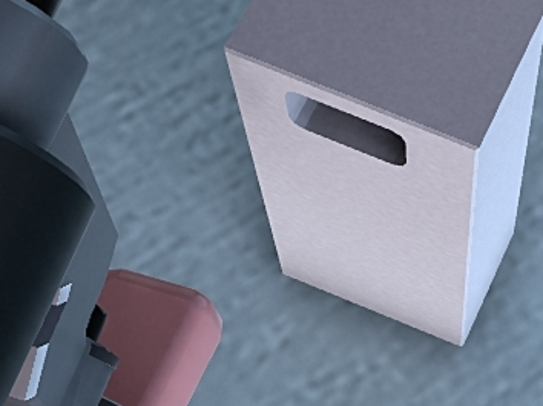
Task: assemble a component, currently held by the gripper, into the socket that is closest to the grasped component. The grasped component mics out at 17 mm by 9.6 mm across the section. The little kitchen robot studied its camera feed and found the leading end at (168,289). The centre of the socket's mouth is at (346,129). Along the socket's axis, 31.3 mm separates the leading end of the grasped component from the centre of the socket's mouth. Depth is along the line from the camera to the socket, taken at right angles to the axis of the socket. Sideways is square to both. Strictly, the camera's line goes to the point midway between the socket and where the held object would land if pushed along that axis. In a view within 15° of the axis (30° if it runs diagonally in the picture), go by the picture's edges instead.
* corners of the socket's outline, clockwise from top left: (283,87), (405,135), (406,170), (290,123)
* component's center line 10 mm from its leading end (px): (132,357)
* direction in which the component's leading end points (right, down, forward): [0.30, -0.79, 0.53]
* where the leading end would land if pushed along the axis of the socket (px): (278,98)

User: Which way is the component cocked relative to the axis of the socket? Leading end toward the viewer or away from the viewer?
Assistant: away

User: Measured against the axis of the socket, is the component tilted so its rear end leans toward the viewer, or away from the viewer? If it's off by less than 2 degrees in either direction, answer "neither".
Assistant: toward

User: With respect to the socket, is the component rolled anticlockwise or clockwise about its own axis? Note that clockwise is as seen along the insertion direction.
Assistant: anticlockwise

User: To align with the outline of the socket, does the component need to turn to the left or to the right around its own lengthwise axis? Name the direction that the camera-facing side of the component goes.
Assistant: right

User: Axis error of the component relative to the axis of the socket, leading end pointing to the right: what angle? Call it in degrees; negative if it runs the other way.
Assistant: -2

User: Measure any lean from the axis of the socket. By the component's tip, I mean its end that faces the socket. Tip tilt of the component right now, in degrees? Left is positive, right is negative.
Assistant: +2°

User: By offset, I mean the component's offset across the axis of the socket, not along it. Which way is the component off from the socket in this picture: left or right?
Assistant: left

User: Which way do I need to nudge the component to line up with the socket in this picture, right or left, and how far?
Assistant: Right, 11 mm
